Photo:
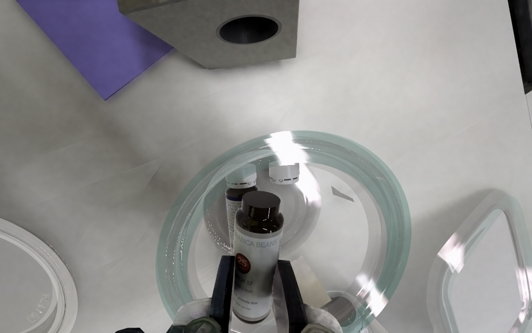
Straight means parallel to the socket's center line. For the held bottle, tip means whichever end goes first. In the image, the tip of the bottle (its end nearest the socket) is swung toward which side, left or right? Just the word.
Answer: right
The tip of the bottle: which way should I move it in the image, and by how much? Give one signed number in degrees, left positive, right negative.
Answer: 8°
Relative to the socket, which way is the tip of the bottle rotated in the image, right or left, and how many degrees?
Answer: Right, 8 degrees
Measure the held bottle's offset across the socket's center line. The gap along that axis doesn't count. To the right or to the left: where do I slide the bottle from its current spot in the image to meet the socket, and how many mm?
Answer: To the left, 0.9 mm
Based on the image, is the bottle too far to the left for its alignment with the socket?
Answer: No
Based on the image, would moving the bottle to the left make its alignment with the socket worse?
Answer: No
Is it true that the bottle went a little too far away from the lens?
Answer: No
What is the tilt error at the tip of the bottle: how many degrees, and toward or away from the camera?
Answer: 6° toward the camera
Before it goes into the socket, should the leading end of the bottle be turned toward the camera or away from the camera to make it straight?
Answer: away
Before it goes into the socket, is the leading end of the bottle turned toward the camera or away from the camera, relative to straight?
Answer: toward
